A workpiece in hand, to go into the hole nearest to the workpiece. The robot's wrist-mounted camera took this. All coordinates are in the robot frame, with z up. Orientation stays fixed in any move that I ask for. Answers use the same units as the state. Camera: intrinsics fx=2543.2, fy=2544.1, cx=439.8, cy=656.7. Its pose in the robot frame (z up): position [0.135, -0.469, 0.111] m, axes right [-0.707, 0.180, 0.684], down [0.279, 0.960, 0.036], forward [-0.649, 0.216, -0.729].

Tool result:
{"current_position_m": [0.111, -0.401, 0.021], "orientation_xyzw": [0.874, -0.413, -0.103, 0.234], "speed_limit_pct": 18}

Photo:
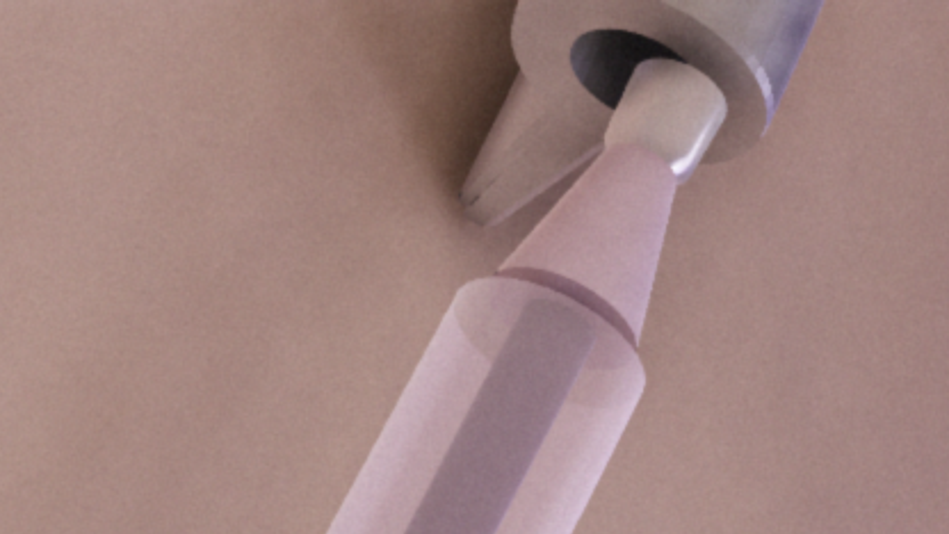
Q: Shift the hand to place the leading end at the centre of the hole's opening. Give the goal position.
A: [0.111, -0.402, 0.018]
